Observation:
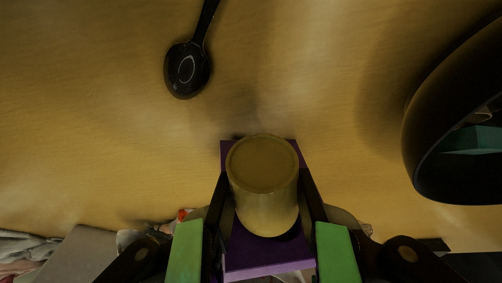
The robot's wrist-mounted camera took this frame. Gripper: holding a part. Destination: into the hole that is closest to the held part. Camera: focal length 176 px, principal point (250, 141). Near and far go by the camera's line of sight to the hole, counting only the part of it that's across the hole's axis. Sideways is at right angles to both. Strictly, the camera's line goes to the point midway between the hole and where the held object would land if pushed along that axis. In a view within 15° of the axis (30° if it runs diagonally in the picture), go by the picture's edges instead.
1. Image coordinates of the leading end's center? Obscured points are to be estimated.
(266, 201)
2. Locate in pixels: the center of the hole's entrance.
(275, 206)
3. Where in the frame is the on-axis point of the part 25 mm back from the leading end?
(264, 183)
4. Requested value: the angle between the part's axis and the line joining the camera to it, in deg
24.2°
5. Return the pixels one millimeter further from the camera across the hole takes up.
1.2
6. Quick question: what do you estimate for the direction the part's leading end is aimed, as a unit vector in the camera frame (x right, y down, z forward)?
[0.12, 0.68, 0.73]
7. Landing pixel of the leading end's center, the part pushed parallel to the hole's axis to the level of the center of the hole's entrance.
(263, 208)
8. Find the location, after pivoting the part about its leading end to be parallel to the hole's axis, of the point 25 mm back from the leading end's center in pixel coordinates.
(274, 183)
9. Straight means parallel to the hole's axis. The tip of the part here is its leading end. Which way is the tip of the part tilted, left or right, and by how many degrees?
Right, 12.1 degrees
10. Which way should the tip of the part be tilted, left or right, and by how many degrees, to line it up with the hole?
Left, 12.1 degrees
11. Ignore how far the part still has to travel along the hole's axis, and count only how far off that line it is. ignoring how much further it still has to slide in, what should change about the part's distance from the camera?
make it farther
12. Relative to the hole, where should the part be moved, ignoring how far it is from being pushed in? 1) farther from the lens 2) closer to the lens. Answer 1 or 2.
1
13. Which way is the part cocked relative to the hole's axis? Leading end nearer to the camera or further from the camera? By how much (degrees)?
Further, 8.2°
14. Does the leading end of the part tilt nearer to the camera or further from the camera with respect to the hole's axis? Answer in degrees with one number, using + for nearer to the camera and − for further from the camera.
-8.2
